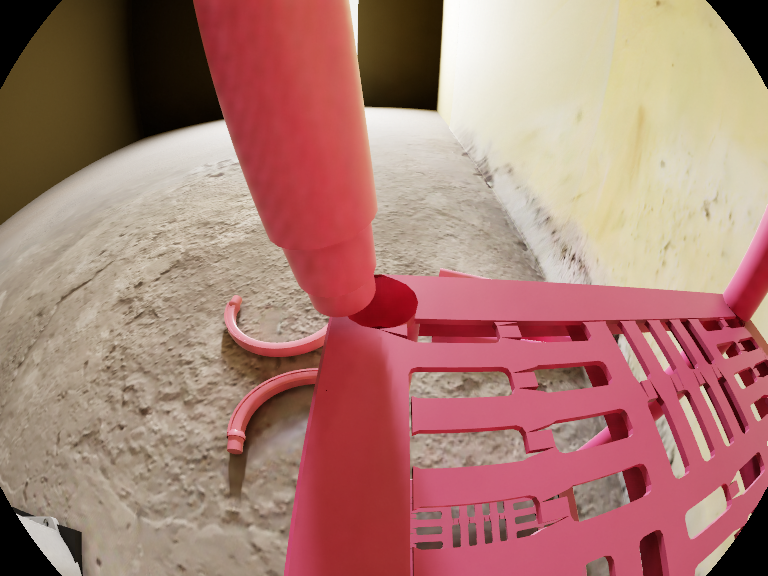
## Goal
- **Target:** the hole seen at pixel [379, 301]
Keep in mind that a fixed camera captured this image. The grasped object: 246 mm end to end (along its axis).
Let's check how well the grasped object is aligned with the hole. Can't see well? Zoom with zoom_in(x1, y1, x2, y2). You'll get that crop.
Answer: zoom_in(70, 0, 500, 430)
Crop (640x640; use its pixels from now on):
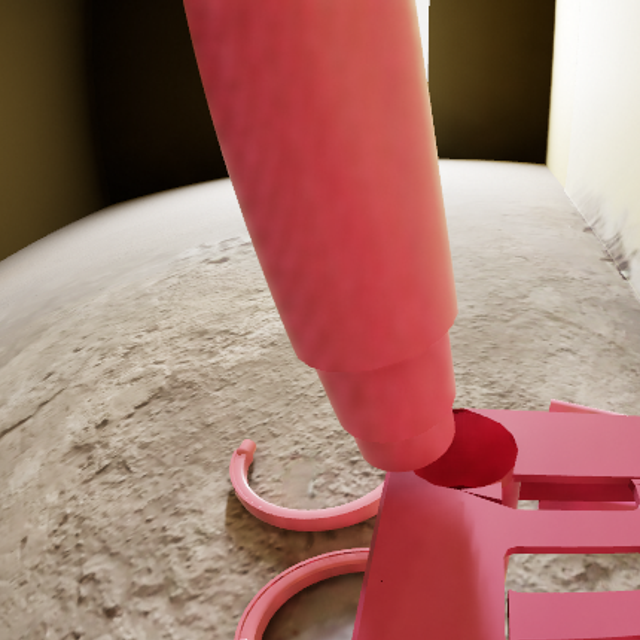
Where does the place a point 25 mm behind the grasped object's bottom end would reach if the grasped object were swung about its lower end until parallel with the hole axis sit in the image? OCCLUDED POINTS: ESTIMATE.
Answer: (396, 304)
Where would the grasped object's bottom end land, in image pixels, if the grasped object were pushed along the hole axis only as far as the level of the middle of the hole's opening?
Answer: (407, 450)
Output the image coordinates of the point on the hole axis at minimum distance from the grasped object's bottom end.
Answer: (461, 430)
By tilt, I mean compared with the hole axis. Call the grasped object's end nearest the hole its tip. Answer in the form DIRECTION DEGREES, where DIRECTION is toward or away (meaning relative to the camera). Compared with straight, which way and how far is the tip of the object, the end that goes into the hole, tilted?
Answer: away 7
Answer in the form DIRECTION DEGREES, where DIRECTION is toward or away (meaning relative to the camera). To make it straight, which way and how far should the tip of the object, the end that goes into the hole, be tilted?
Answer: toward 7
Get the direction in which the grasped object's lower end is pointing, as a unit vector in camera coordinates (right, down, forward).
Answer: [0.10, 0.68, 0.73]
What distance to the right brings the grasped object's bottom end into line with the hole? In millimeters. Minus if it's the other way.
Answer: +10
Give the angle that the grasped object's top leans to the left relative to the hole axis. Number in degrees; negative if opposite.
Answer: +8
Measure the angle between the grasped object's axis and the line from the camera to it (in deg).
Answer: 45
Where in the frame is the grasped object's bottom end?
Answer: (405, 432)
